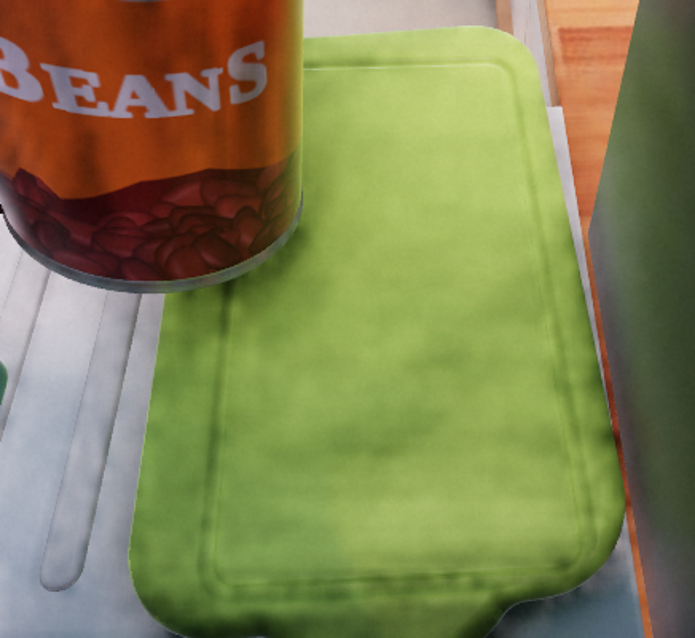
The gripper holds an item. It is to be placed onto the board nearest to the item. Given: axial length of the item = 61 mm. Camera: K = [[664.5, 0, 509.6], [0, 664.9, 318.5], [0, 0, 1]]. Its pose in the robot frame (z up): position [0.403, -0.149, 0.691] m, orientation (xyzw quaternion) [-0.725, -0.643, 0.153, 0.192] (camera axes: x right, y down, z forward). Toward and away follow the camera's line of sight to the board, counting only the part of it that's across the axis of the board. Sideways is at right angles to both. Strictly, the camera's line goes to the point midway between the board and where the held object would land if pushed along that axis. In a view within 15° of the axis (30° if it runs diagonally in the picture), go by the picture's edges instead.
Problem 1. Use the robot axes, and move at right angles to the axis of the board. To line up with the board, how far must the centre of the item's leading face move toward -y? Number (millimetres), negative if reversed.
-33.4
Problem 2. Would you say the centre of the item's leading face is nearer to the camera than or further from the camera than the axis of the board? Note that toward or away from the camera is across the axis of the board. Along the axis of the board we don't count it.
further
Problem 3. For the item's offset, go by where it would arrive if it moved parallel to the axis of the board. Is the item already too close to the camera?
No
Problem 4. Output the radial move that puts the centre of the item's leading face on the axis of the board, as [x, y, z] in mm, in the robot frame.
[11.4, 33.4, 0.0]
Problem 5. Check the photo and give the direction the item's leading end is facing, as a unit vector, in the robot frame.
[0.16, -0.24, -0.96]
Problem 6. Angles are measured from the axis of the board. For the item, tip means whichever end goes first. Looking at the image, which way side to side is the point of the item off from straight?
Left
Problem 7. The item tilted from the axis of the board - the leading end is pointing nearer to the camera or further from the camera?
nearer
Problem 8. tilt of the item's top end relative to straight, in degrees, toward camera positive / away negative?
-3°
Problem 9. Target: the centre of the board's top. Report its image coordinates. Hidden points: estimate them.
(377, 267)
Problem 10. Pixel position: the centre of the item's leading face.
(164, 194)
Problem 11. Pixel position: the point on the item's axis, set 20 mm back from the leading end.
(145, 89)
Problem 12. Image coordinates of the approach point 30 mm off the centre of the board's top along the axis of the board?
(344, 149)
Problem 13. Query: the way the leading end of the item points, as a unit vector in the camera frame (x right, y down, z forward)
[-0.25, 0.62, 0.75]
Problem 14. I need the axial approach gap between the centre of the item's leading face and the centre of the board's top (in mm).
10.5
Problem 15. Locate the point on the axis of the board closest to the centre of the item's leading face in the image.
(367, 232)
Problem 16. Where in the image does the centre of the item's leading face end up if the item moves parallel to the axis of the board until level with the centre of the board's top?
(189, 231)
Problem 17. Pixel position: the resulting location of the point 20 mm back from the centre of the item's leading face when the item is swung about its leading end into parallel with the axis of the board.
(103, 103)
